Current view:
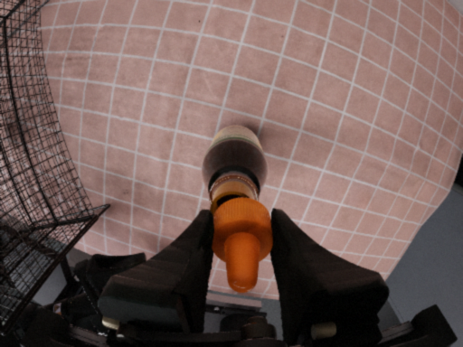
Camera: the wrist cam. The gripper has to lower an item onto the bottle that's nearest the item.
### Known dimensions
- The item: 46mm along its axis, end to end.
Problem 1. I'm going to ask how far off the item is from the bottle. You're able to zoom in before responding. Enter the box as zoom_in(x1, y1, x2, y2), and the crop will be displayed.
zoom_in(190, 160, 330, 300)
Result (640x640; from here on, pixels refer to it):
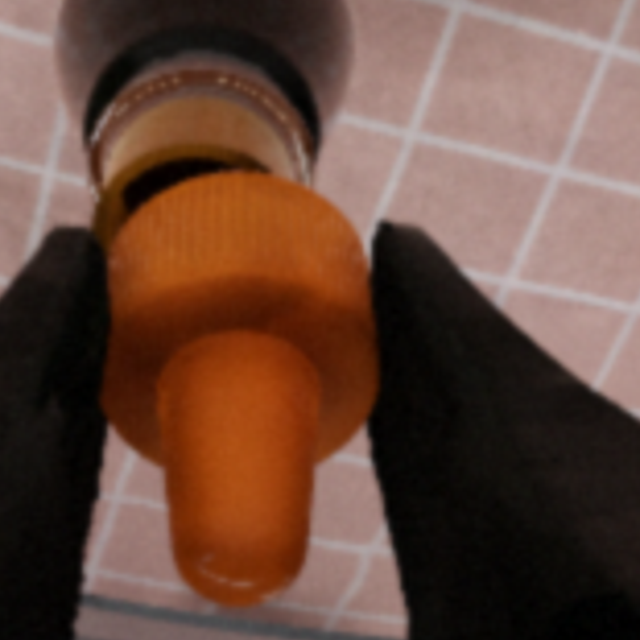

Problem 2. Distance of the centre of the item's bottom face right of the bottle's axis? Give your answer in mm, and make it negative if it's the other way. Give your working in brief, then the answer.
Leading end at (237, 284), bottle at (195, 238)
Gap along the axis ≈ 3.3 mm
Pushed straight on, it lands at (237, 269)
Its miss has a component of 41.6 px right
Scale that way ≈ 8.29 px/mm
Offset = 41.6 / 8.29 = 5.0 mm
Final answer: 5.0

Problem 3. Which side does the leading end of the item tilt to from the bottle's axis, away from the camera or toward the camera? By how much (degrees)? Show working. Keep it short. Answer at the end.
If it were straight, the item would be seen about 32° from end-on
It's seen about 35° from end-on
Its back end leans 35 - 32 = 3° away from the camera, so its leading end points toward the camera
Final answer: 3° toward

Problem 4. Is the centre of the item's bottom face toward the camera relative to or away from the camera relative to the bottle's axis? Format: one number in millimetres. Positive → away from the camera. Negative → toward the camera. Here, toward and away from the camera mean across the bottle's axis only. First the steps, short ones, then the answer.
Leading end at (237, 284), bottle at (195, 238)
Gap along the axis ≈ 3.3 mm
Pushed straight on, it lands at (237, 269)
Its miss has a component of 30.4 px away from the camera
Scale that way ≈ 7.09 px/mm
Offset = 30.4 / 7.09 = 4.3 mm
Final answer: 4.3
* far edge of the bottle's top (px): (195, 326)
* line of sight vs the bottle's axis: 30°
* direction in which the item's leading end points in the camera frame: [0.02, -0.38, 0.92]
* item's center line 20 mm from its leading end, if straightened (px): (239, 387)
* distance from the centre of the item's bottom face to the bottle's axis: 6.6 mm
